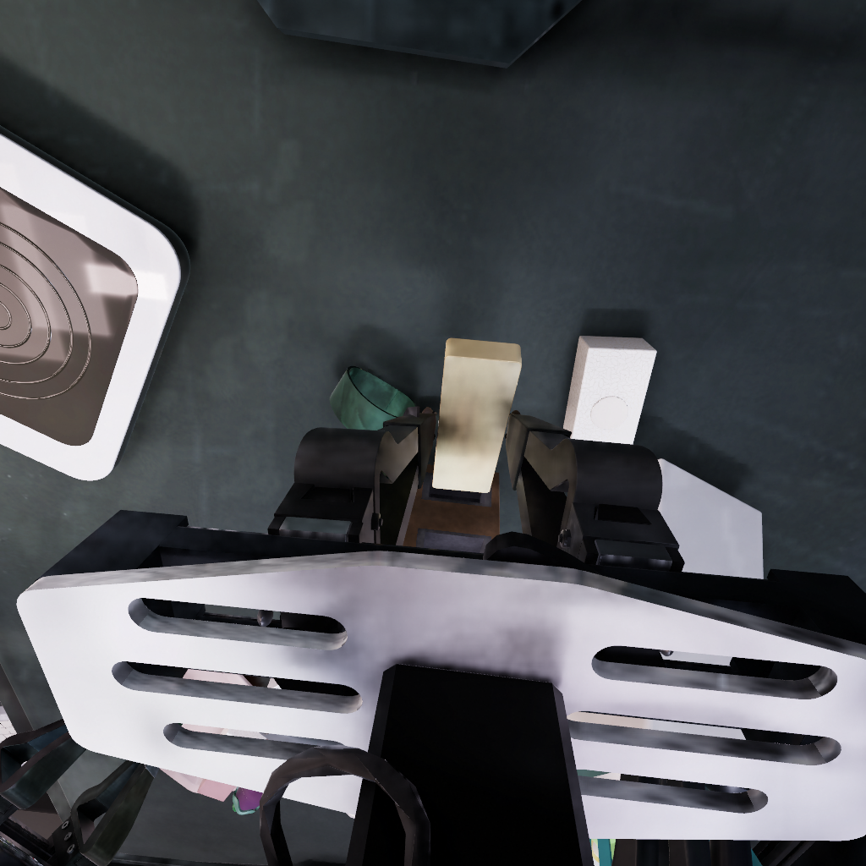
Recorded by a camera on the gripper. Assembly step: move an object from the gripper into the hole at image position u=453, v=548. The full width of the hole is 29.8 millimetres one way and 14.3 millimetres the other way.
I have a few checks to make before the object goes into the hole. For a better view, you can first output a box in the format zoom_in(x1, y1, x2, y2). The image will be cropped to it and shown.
zoom_in(310, 320, 650, 660)
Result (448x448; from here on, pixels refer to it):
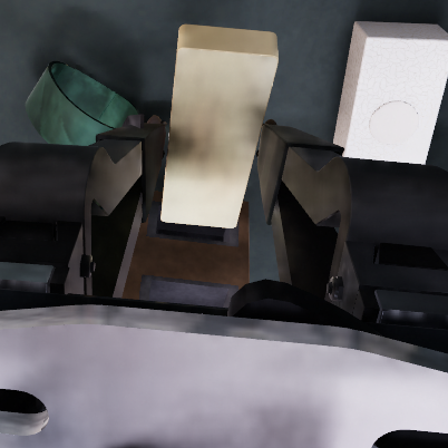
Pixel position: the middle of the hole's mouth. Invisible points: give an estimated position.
(189, 301)
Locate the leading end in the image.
(198, 213)
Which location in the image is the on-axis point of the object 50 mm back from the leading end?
(216, 110)
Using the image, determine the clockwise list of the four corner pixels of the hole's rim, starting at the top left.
(150, 279), (229, 288), (228, 323), (147, 314)
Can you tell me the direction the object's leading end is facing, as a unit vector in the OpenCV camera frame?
[-0.06, 0.66, 0.75]
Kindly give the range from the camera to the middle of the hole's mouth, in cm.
24.2 cm
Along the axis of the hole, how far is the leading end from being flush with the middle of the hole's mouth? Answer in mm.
37.9 mm
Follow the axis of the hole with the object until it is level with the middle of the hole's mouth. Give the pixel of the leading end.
(186, 270)
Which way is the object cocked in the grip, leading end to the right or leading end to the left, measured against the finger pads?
Left
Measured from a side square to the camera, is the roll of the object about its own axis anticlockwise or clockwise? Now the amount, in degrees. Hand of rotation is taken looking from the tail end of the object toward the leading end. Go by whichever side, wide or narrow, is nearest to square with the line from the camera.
Anticlockwise, 6°
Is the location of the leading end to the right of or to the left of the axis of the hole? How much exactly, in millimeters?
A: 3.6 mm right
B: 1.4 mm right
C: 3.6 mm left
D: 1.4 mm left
C
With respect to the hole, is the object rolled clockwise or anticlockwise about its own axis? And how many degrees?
0°
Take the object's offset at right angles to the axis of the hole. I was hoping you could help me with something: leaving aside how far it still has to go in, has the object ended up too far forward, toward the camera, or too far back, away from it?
back
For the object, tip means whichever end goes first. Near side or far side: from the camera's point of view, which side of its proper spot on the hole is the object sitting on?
Far side
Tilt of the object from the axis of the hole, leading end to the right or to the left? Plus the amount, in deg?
Right, 1°
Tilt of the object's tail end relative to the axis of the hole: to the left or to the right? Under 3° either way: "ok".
ok
